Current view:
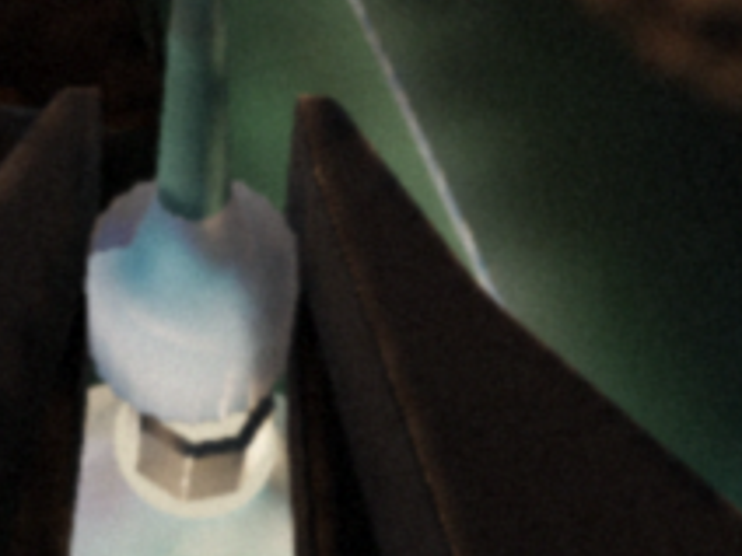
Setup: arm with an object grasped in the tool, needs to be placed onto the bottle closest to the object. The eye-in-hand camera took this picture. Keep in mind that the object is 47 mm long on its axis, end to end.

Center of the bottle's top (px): (202, 390)
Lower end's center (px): (190, 329)
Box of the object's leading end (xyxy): [85, 239, 295, 428]
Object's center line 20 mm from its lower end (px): (193, 175)
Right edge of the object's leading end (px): (295, 342)
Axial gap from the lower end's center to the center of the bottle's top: 12.3 mm
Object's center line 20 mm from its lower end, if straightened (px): (211, 173)

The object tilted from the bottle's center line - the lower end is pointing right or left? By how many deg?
3° right

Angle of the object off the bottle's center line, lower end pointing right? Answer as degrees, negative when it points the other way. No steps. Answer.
+3

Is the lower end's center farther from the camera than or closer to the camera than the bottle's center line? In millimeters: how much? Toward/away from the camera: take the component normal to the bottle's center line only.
1.9 mm closer
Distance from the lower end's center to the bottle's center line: 2.6 mm
